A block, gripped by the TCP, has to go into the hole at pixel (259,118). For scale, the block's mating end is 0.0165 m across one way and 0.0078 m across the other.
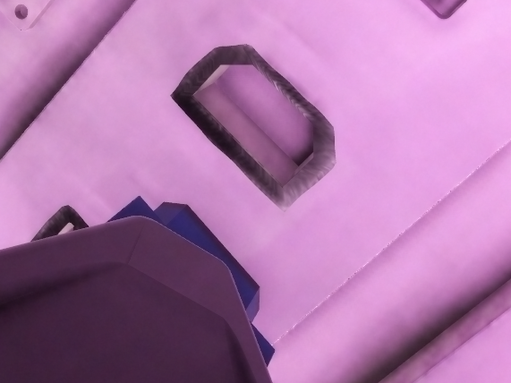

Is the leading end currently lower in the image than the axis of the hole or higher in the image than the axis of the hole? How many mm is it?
lower, 13 mm
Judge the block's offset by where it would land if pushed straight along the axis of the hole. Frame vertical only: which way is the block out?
Toward the bottom
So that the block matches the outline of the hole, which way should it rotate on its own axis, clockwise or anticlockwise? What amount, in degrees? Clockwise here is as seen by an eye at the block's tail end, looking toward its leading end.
anticlockwise, 4°
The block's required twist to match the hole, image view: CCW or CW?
CCW
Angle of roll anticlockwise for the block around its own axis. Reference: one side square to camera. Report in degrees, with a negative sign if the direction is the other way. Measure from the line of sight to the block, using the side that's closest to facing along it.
-10
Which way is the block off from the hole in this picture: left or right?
left
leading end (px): (200, 264)
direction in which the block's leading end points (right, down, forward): [0.33, -0.21, 0.92]
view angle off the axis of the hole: 18°
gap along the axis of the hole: 23 mm
